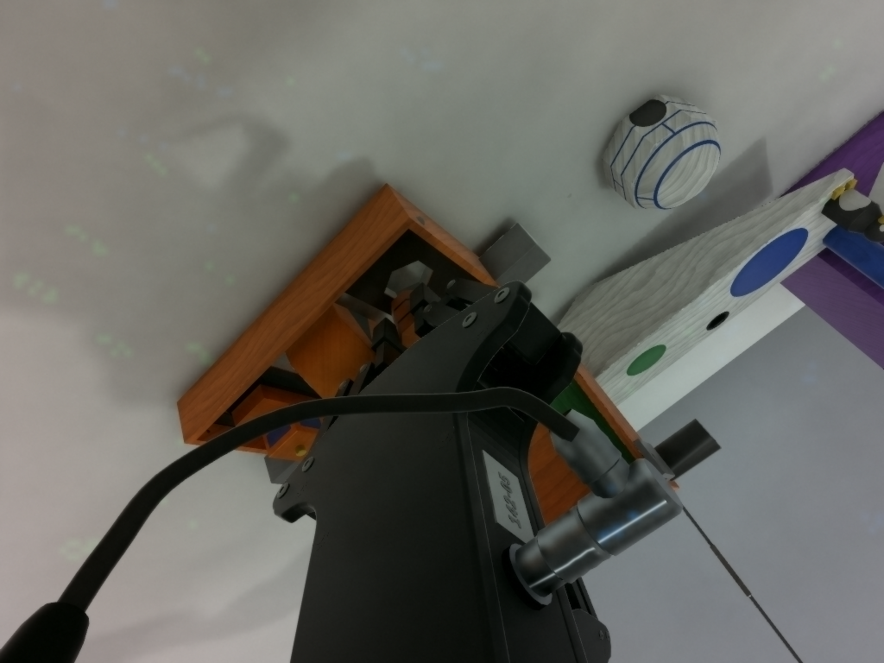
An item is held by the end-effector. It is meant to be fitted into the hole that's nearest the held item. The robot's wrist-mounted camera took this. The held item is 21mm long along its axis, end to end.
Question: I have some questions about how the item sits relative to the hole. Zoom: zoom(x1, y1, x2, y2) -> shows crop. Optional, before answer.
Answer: zoom(350, 220, 490, 360)
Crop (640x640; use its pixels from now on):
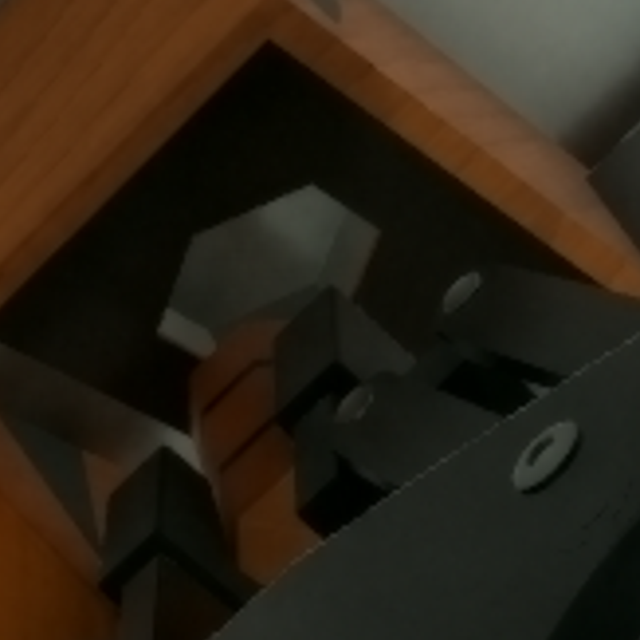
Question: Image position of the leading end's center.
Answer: (276,391)
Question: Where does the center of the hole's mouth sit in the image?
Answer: (271,284)
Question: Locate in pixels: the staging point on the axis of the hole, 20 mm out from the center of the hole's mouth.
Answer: (372,453)
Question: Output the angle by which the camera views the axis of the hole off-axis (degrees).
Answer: 49°
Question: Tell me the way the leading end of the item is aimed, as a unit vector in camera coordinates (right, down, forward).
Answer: [-0.24, -0.59, 0.77]
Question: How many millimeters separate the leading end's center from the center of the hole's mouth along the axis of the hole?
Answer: 2.5 mm
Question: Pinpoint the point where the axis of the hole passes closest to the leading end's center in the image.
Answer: (283,304)
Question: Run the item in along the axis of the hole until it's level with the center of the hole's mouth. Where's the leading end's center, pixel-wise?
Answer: (265,371)
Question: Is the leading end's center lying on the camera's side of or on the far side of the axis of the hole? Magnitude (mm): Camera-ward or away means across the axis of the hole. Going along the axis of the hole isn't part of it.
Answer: far side, 9.4 mm
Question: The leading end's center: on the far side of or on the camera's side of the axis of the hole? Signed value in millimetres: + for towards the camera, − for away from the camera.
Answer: -9.4
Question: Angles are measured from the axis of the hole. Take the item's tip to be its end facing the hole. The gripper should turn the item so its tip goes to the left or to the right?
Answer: So the tip goes to the left.
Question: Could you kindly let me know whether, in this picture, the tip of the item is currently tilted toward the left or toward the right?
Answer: The tip is tilted toward the right.
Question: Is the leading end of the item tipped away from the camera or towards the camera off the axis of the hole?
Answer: away
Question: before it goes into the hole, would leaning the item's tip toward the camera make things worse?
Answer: no
